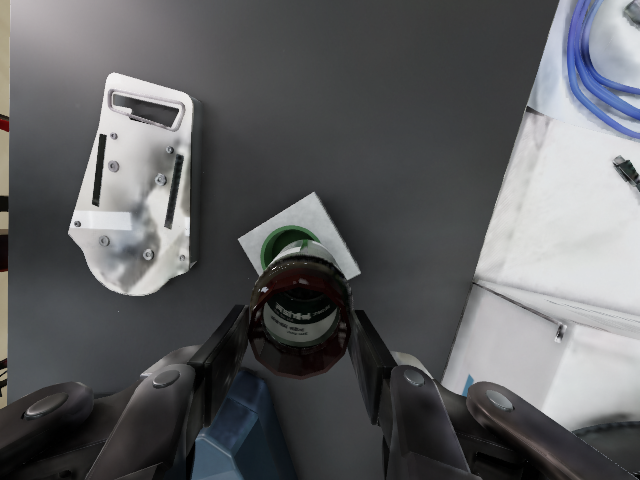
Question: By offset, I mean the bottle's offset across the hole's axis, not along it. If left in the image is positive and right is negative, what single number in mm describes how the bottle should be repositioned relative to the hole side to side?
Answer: +16.3 mm
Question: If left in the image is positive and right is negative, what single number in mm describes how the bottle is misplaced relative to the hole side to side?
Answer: -16.3 mm
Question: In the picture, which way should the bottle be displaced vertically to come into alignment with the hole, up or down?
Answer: Up
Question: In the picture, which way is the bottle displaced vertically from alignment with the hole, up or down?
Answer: Down
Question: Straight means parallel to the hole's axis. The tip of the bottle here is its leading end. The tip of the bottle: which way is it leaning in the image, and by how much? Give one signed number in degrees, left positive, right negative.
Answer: 10°
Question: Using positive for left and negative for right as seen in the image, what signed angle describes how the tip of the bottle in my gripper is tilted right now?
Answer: 10°
